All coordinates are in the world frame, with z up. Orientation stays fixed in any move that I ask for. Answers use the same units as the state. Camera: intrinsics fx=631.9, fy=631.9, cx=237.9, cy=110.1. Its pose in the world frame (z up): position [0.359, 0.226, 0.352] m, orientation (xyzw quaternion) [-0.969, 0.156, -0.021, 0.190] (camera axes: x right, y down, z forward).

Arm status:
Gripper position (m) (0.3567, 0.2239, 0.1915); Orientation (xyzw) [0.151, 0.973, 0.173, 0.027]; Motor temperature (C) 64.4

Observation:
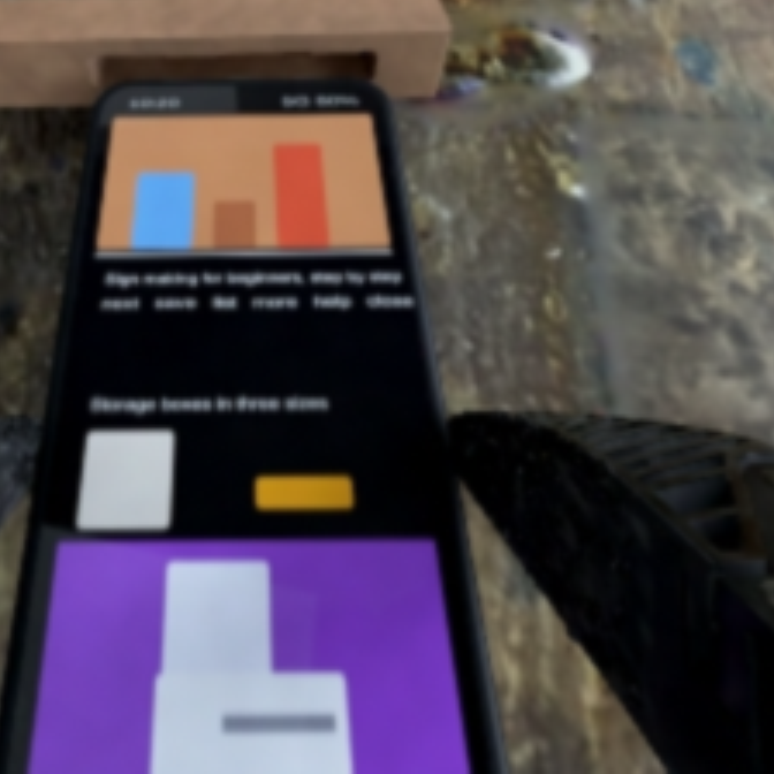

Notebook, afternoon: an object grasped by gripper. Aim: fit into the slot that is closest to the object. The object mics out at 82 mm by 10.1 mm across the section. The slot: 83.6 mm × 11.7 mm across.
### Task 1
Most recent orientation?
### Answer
[0.151, 0.973, 0.173, 0.027]
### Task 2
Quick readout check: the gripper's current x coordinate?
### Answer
0.3567 m
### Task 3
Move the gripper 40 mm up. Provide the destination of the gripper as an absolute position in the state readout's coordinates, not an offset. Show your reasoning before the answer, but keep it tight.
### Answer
Now at (0.3567, 0.2239, 0.1915)
Move by (0.0000, 0.0000, 0.0400)
x: 0.3567 + 0.0000 = 0.3567
y: 0.2239 + 0.0000 = 0.2239
z: 0.1915 + 0.0400 = 0.2315
So: (0.3567, 0.2239, 0.2315)
